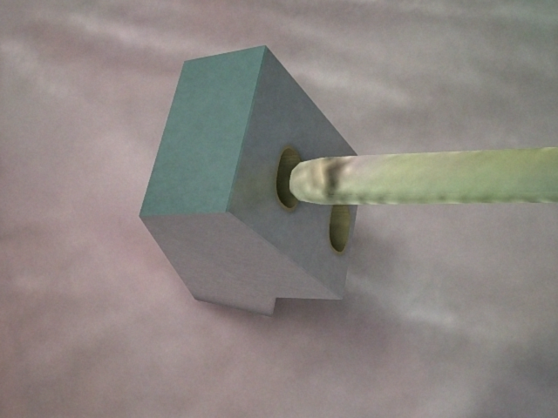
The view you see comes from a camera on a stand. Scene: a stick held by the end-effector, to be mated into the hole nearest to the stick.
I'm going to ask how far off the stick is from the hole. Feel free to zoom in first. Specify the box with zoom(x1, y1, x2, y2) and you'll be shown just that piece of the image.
zoom(200, 70, 430, 300)
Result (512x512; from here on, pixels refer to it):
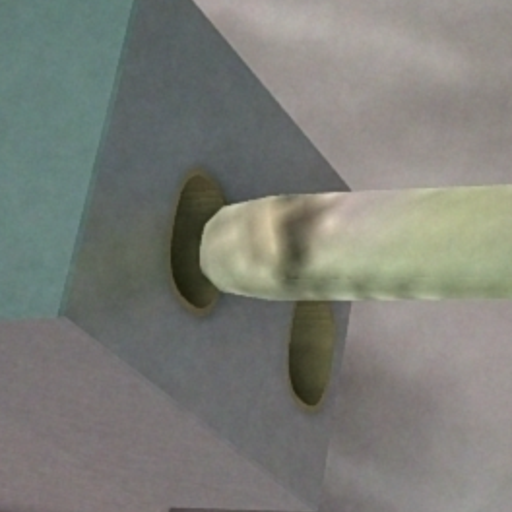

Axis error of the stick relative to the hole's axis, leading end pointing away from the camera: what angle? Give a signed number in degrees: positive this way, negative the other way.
-5

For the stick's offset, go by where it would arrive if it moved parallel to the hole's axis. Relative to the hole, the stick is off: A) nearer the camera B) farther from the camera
A

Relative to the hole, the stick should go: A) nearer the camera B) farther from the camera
B

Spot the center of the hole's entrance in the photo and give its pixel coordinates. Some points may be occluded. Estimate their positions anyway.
(199, 241)

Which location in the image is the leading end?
(209, 249)

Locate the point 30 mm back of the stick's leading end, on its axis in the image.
(411, 244)

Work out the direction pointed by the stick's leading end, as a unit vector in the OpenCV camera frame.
[-0.89, 0.01, 0.45]

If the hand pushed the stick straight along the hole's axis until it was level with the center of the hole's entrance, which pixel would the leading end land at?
(196, 250)

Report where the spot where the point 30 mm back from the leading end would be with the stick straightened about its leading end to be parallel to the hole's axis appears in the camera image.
(404, 235)
